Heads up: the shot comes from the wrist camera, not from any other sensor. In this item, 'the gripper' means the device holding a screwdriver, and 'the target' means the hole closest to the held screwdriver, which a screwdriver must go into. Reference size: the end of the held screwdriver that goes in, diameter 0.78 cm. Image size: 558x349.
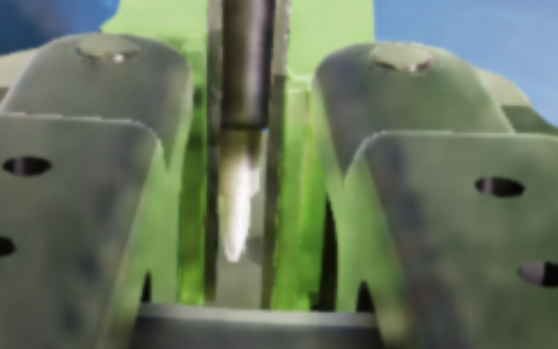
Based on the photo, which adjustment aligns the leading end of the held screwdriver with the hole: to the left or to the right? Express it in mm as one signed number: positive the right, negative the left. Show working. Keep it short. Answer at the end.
Leading end at (233, 259), hole at (287, 251)
Gap along the axis ≈ 1.1 mm
Pushed straight in, it lands at (232, 269)
Its miss has a component of 54.1 px to the left
Scale that way ≈ 9.79 px/mm
Offset = 54.1 / 9.79 = 5.5 mm
=> +5.5

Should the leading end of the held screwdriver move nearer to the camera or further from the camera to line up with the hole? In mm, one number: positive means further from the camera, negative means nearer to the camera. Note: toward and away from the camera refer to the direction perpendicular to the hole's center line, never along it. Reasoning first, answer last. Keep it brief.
Leading end at (233, 259), hole at (287, 251)
Gap along the axis ≈ 1.1 mm
Pushed straight in, it lands at (232, 269)
Its miss has a component of 21.5 px nearer to the camera
Scale that way ≈ 4.15 px/mm
Offset = 21.5 / 4.15 = 5.2 mm
=> +5.2

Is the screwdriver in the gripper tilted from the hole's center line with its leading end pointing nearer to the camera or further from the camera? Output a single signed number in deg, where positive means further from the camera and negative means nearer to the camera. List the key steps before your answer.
If it were straight, the screwdriver would be seen about 65° from end-on
It's seen about 72° from end-on
Its tail end leans 72 - 65 = 7° further from the camera, so its leading end points nearer to the camera
=> -7

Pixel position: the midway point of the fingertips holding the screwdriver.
(242, 39)

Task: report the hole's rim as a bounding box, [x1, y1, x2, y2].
[242, 232, 333, 271]

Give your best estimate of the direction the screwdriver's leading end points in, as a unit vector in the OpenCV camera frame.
[-0.04, 0.97, 0.22]

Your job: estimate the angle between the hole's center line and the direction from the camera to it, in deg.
65 deg
